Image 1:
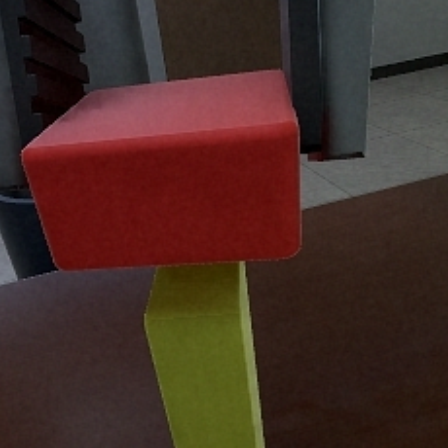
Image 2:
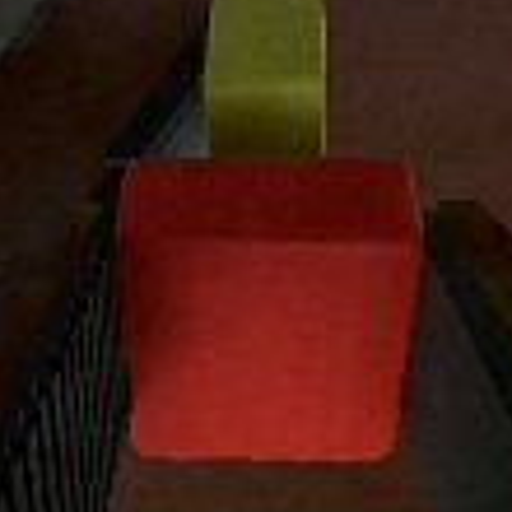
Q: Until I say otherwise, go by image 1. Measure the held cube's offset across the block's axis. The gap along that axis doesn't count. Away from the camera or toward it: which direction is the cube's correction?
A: Away from the camera.
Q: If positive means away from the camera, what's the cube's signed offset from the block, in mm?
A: -3 mm
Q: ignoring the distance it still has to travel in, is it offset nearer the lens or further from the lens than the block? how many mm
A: nearer the lens, 3 mm
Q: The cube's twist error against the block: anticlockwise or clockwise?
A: The twist error is clockwise.
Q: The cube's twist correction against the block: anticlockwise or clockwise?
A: The twist correction is anticlockwise.
